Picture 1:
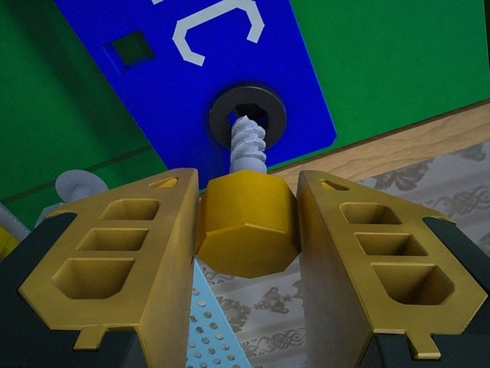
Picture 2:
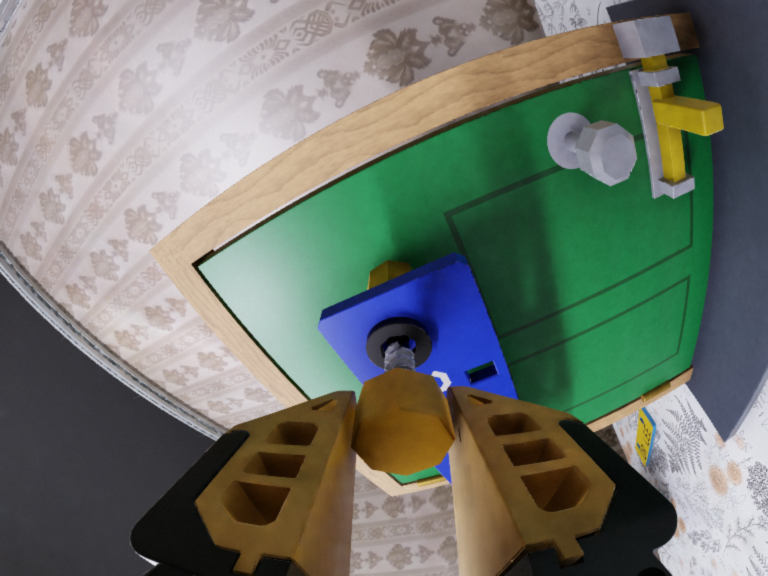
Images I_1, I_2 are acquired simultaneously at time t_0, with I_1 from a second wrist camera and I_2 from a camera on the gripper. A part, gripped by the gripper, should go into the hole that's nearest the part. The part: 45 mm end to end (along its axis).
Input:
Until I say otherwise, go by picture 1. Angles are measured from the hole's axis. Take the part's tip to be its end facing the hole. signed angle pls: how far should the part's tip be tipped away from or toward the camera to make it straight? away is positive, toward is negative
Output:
+11.8°

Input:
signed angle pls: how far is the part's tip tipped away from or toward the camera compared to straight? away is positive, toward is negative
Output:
-11.8°

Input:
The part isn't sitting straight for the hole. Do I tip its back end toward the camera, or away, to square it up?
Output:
Toward
